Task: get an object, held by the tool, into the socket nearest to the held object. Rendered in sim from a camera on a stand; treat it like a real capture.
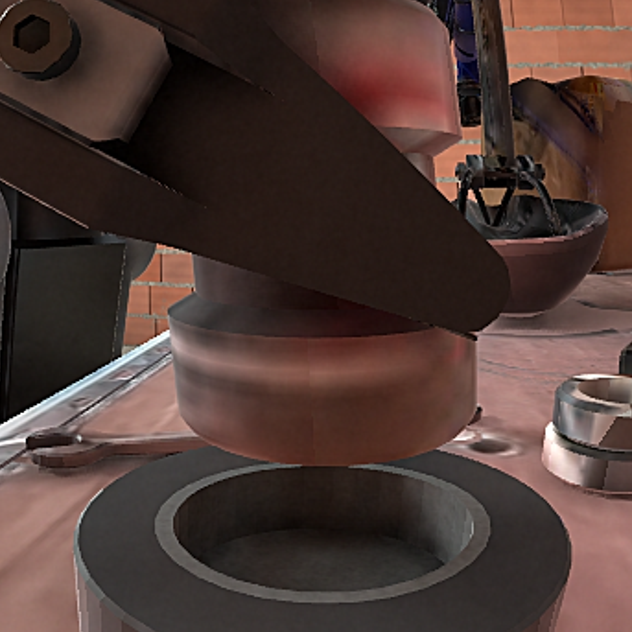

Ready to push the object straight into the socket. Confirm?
Yes. It's lined up and straight, so guide it straight in.
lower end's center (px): [328, 413]
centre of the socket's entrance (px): [325, 517]
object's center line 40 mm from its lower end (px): [326, 65]
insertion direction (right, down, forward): [0.01, 1.00, 0.04]
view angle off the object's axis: 71°
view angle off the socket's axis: 63°
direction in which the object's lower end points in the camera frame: [0.02, 1.00, 0.06]

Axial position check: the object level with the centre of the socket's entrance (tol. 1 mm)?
no
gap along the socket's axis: 13.6 mm
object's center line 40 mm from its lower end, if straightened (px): [329, 66]
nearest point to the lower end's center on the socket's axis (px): [331, 414]
